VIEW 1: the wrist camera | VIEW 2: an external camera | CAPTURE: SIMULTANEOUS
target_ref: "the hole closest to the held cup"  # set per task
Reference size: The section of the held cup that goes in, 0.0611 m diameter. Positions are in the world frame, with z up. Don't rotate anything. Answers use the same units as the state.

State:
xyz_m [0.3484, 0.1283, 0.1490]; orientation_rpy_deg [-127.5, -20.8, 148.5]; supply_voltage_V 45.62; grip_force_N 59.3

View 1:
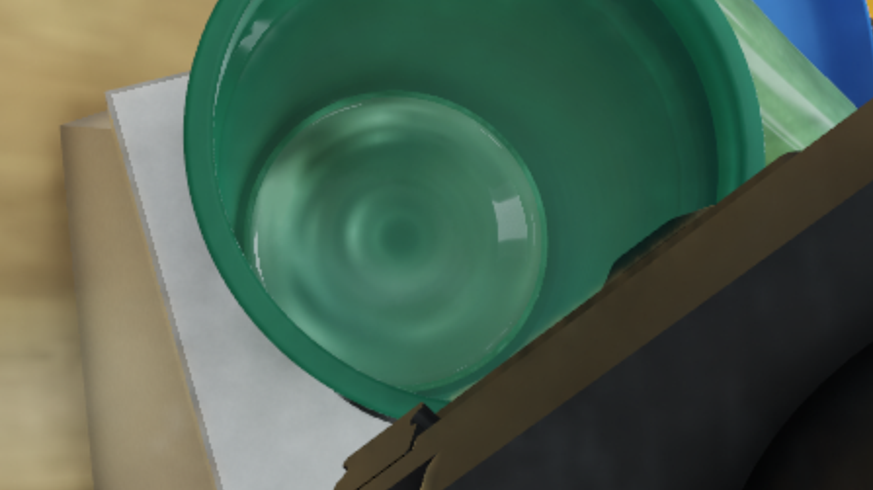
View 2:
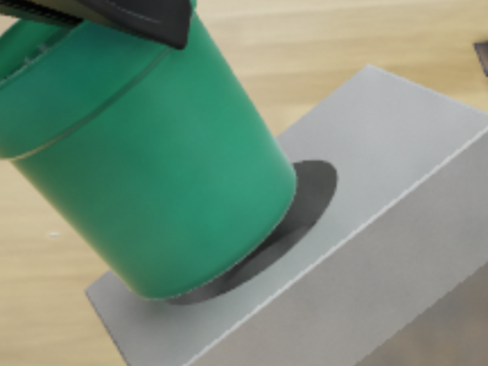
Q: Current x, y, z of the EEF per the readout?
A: [0.3484, 0.1283, 0.1490]
